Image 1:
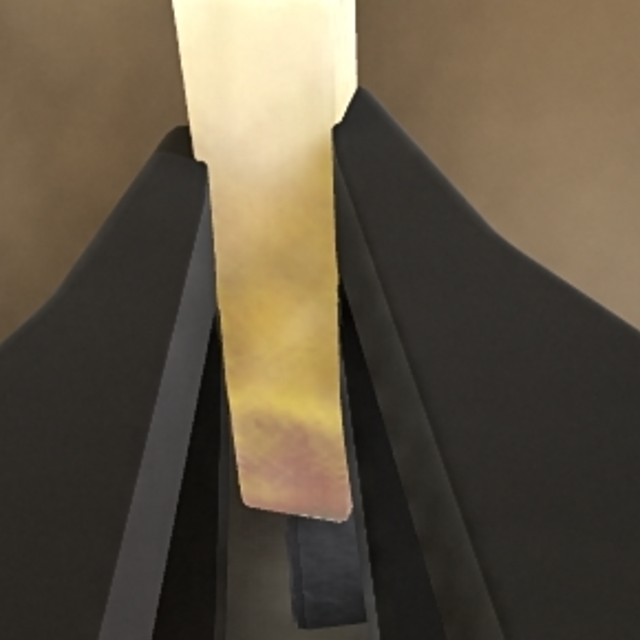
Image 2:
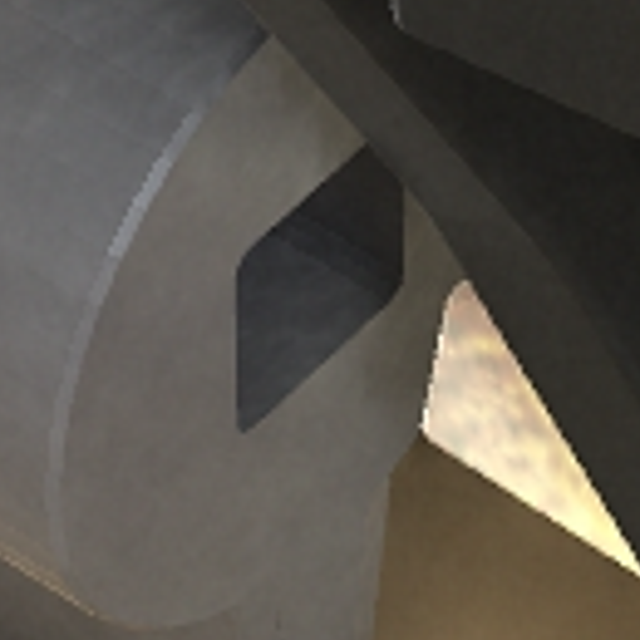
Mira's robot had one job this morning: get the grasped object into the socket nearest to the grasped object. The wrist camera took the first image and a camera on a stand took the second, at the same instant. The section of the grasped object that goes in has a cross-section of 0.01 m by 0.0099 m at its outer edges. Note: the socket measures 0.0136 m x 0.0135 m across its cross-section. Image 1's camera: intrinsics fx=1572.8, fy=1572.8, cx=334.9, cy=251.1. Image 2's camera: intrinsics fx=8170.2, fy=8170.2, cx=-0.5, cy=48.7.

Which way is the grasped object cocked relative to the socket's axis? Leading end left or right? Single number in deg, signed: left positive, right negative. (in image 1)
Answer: 0
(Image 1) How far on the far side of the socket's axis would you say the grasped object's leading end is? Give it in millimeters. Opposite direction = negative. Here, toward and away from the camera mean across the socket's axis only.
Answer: 2.9
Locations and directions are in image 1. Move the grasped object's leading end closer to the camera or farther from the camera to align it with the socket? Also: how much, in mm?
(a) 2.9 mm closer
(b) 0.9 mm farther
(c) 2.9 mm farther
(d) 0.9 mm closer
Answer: a
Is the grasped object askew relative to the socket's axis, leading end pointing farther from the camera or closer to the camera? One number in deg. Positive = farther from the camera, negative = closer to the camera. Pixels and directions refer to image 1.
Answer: -1
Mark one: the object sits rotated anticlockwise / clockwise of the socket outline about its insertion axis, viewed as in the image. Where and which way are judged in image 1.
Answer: clockwise
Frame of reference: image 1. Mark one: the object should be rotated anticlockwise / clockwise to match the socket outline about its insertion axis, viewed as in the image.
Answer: anticlockwise
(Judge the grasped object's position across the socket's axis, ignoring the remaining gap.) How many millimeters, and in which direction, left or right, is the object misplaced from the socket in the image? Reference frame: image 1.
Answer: 4.7 mm, left
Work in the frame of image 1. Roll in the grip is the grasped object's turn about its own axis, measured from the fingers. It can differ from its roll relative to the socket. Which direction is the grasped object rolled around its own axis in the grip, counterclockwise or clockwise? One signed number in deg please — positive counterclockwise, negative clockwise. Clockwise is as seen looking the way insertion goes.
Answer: -11
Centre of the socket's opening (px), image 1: (367, 562)
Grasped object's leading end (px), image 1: (306, 483)
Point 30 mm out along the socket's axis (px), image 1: (352, 270)
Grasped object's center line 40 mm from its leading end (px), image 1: (275, 47)
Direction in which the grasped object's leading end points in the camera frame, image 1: [0.04, 0.84, 0.55]
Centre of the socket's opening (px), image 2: (321, 275)
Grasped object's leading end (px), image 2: (479, 327)
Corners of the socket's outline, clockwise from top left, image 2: (234, 256), (405, 108), (403, 294), (237, 441)
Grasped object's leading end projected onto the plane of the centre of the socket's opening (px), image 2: (377, 267)
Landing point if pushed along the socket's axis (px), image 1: (311, 541)
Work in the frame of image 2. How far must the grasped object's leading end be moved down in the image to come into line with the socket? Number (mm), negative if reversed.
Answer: 1.8
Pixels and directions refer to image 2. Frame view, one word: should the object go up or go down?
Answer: down
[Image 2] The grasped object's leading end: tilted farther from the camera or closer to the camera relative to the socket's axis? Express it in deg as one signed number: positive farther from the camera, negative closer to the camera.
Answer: -1
